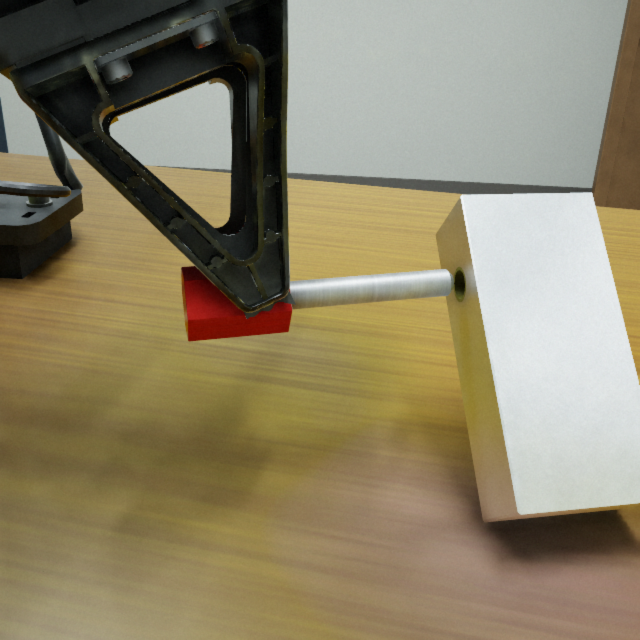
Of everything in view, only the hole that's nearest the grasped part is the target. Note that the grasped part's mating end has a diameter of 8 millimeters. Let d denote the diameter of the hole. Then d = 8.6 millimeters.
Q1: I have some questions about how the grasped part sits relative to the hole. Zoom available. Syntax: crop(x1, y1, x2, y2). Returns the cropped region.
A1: crop(330, 200, 480, 350)
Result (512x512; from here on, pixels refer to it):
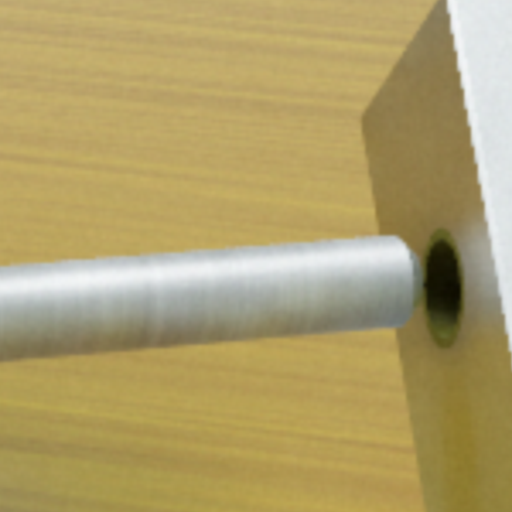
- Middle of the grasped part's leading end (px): (411, 280)
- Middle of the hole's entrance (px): (442, 288)
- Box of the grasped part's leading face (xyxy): [393, 234, 430, 325]
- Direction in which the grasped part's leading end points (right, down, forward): [0.97, -0.09, 0.22]
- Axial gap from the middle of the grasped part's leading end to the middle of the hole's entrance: 3 mm
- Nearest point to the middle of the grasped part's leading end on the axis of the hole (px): (411, 289)
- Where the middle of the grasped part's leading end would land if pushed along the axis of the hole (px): (442, 279)
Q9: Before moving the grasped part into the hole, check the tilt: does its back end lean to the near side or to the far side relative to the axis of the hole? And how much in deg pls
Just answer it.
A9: Near side, 3.2 deg
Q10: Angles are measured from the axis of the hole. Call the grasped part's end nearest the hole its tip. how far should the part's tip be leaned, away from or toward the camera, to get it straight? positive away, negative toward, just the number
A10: -3.2°
